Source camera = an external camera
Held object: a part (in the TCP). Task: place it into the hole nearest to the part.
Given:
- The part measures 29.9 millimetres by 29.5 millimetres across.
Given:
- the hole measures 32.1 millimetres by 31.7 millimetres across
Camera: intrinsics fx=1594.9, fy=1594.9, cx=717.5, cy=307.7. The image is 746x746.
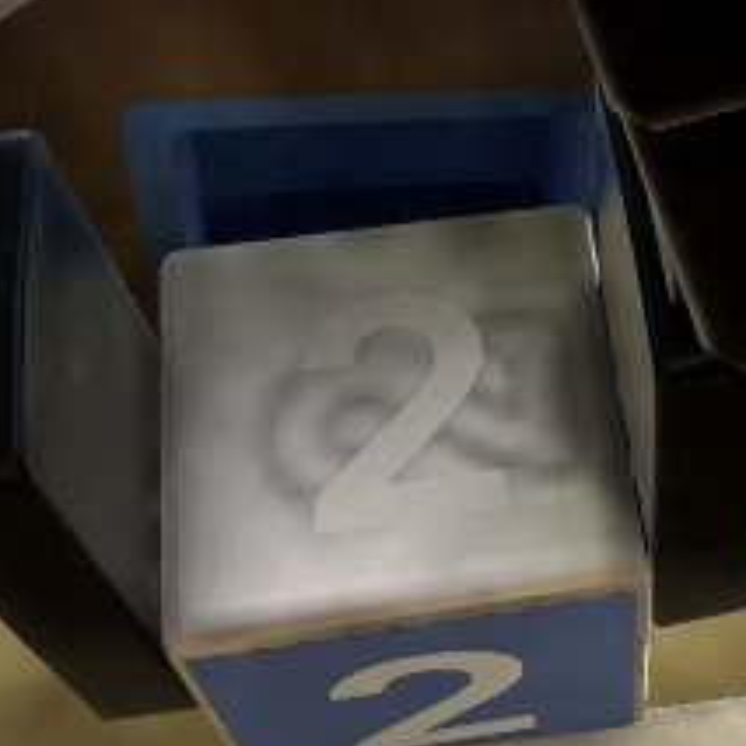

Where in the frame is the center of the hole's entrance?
x=394, y=244
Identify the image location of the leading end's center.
x=399, y=330
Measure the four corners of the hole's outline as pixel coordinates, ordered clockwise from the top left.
x=166, y=129, x=610, y=112, x=568, y=333, x=205, y=360
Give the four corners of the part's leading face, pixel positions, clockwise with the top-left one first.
x=155, y=244, x=586, y=193, x=591, y=397, x=240, y=445
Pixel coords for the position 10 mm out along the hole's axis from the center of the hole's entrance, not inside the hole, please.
x=405, y=348
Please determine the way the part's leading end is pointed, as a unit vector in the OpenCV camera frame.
[-0.19, -0.83, 0.52]
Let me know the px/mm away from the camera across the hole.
7.0
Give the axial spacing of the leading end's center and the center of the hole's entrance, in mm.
9.7
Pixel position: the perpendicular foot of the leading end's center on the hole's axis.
x=405, y=345
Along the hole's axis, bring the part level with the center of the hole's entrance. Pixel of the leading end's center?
x=388, y=228
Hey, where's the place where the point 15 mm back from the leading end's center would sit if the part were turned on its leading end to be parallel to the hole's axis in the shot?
x=418, y=504
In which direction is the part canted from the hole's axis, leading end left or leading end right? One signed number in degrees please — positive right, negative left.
0.6
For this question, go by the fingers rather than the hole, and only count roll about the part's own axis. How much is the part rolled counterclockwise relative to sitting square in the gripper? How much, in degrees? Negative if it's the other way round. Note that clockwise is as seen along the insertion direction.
-1.8
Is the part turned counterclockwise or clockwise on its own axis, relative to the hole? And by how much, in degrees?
7.1 degrees counterclockwise
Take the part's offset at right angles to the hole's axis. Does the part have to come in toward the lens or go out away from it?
out
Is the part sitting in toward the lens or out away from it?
in
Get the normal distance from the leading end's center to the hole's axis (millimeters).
2.4
